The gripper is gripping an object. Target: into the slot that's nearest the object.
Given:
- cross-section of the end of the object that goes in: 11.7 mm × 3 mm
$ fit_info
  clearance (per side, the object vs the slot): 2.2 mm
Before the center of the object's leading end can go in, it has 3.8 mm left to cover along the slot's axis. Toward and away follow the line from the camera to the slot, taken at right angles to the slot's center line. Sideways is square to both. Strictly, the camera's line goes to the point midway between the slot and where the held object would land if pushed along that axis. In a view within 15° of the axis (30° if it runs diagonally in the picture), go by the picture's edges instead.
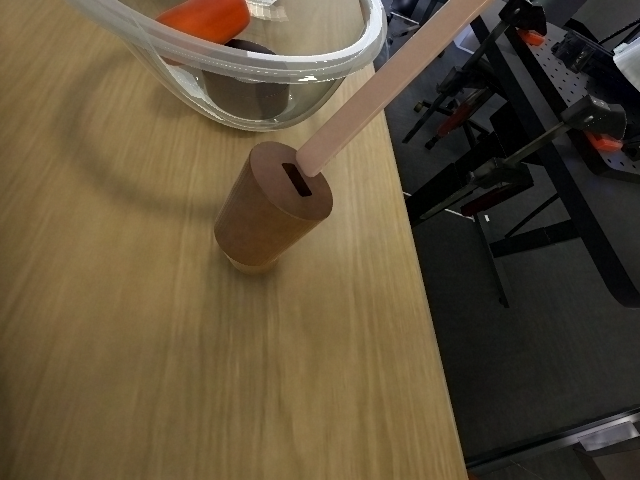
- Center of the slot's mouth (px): (297, 179)
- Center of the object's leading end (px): (301, 167)
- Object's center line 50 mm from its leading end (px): (428, 42)
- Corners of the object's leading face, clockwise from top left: (292, 156), (297, 157), (310, 179), (306, 179)
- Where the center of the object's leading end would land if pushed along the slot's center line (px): (296, 174)
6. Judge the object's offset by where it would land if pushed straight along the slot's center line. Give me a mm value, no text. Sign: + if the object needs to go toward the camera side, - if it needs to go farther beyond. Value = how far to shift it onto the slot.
3
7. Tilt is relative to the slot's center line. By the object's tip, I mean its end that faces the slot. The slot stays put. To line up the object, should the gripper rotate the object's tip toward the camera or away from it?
Rotate the tip 8° away from the camera.
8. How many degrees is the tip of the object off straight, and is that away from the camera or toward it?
8°, toward the camera
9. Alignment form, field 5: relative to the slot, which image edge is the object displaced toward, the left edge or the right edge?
Left edge
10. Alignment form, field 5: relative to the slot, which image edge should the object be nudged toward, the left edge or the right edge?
Right edge
